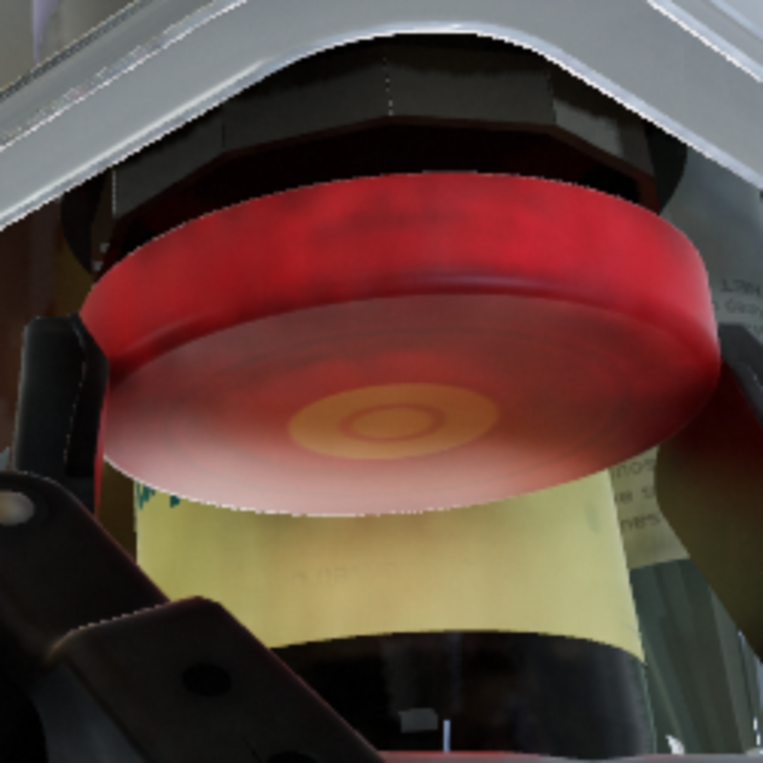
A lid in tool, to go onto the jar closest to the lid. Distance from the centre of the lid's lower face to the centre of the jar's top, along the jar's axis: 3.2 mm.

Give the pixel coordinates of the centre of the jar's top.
(374, 271)
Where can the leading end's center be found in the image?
(382, 324)
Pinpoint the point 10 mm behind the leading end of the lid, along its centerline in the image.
(391, 414)
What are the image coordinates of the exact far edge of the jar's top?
(387, 380)
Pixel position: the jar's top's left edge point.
(97, 302)
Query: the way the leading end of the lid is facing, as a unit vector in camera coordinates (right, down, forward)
[-0.01, -0.90, 0.44]
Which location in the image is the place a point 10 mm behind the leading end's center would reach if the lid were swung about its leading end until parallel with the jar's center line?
(392, 414)
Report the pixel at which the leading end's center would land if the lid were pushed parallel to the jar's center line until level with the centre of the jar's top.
(378, 297)
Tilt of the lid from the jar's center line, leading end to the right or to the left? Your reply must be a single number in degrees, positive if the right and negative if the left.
1
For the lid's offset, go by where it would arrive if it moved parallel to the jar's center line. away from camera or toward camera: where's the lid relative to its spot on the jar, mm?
away from camera, 6.1 mm
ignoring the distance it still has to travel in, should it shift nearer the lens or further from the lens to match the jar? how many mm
nearer the lens, 6.1 mm
